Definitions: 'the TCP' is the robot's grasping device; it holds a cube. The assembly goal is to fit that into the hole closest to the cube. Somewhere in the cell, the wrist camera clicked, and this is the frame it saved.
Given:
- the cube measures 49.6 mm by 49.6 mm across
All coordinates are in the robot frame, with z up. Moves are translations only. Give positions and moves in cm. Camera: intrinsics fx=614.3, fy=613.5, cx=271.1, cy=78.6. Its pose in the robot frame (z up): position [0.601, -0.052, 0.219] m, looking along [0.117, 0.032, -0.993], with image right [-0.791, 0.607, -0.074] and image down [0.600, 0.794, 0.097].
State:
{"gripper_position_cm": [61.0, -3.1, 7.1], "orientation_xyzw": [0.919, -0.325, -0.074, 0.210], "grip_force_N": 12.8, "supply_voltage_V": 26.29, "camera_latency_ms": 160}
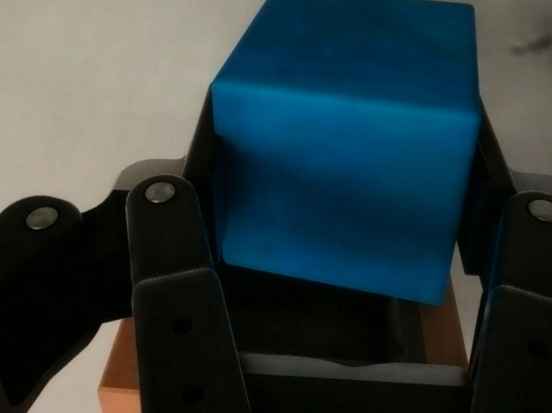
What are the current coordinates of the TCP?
[61.0, -3.1, 7.1]
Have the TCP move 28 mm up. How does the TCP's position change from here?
[0.0, 0.0, 2.8]
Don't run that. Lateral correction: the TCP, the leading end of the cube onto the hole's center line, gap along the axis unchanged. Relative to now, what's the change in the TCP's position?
[1.0, -0.7, 0.4]
